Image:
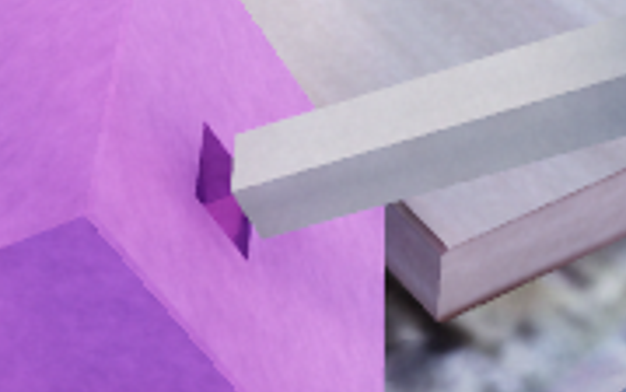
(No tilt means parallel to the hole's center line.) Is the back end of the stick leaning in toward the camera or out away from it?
away
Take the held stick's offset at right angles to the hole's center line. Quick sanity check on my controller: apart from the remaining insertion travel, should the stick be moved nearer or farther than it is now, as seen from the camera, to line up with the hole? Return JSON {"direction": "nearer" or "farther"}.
{"direction": "farther"}
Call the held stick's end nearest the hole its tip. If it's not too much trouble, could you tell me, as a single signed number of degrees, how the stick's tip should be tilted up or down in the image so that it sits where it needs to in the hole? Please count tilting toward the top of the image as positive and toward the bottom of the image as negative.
-4°
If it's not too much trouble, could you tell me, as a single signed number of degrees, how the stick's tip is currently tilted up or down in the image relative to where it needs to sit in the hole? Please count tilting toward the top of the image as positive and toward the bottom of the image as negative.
+4°
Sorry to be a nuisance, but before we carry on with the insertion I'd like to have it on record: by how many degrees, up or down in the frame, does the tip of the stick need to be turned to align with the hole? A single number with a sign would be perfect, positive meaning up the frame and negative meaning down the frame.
-4°
